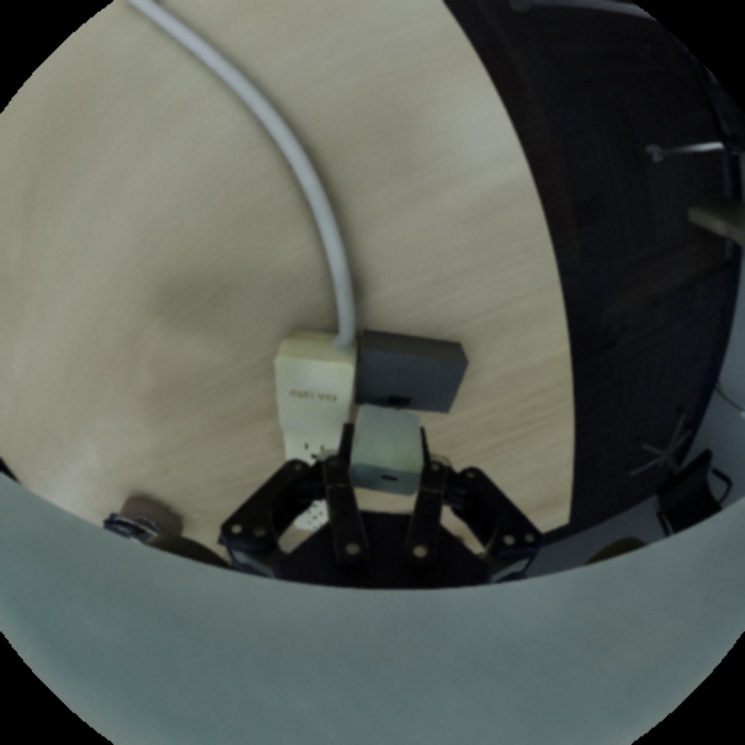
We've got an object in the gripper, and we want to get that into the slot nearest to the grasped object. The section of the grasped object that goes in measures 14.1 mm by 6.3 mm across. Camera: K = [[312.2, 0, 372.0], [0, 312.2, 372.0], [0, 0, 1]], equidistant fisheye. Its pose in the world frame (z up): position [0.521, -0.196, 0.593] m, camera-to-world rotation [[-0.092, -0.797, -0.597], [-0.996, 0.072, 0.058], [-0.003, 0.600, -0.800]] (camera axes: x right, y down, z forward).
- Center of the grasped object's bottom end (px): (387, 406)
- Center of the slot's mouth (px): (399, 400)
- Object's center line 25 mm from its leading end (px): (387, 431)
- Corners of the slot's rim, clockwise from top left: (389, 395), (411, 397), (409, 405), (387, 403)
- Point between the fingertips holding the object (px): (383, 435)
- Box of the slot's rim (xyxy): [387, 395, 411, 405]
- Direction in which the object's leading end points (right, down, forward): [0.04, -0.54, 0.84]
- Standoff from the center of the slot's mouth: 3 mm
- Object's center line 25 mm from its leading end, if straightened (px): (388, 433)
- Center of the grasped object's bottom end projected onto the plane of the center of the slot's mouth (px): (387, 403)
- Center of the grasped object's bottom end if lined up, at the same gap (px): (399, 403)

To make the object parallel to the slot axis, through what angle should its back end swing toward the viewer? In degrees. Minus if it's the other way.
-4

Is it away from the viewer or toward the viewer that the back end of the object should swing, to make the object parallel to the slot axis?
Away

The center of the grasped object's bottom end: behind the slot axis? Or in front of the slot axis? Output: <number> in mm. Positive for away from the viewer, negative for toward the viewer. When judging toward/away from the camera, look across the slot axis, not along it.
1

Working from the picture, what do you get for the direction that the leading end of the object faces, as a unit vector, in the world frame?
[-0.08, -0.03, -1.00]

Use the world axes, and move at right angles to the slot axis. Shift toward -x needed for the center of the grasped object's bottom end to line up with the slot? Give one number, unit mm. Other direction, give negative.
-1

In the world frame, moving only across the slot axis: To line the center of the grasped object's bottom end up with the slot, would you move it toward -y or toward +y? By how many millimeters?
8 mm -y

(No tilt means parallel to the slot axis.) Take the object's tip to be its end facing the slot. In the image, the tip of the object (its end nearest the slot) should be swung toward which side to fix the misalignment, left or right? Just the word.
left

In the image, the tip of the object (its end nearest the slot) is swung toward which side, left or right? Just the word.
right

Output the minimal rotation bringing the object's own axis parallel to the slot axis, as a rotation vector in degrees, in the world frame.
[2, -4, 0]

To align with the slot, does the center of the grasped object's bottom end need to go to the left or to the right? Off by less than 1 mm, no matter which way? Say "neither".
Right

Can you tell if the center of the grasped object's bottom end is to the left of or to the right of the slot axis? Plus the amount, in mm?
8 mm left

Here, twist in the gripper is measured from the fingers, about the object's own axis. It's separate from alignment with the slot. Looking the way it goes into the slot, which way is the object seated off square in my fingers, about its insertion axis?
Clockwise
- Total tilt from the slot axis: 5 degrees
